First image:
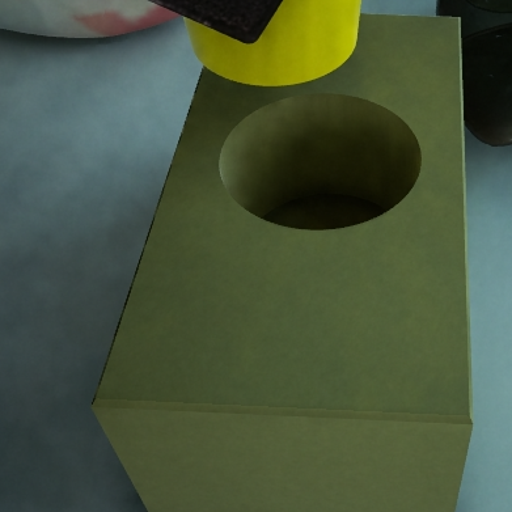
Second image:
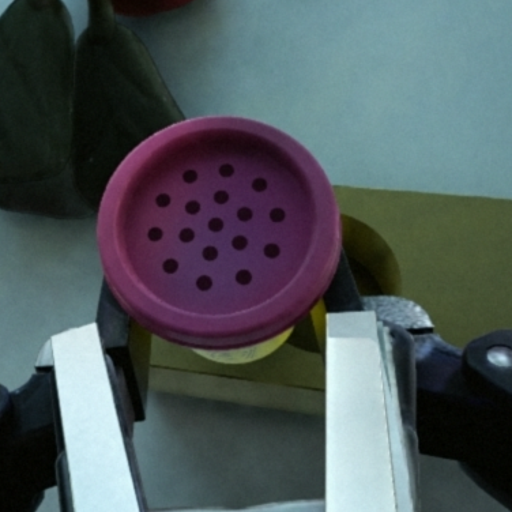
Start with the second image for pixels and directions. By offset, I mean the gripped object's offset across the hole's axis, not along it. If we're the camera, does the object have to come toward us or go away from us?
away from us
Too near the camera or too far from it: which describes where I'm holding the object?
Too near the camera.
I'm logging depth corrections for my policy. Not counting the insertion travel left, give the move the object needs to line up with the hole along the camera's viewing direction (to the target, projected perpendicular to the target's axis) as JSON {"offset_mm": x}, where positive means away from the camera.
{"offset_mm": 8.6}
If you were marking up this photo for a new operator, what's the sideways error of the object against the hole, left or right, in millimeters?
Left, 25.7 mm
